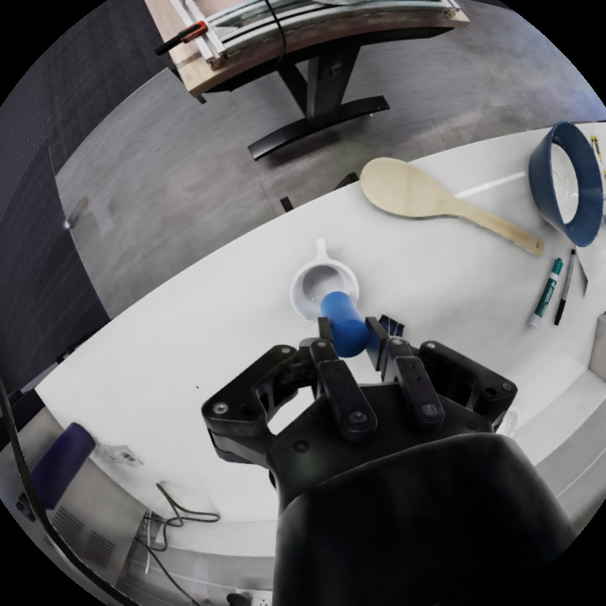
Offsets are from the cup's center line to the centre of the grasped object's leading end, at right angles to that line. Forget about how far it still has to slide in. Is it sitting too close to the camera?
No
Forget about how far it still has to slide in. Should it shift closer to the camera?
Yes
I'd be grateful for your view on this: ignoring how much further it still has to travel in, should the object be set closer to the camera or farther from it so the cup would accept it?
closer
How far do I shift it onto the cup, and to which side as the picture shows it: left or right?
6.6 mm to the left
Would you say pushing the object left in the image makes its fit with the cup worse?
No
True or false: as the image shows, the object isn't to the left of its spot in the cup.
True
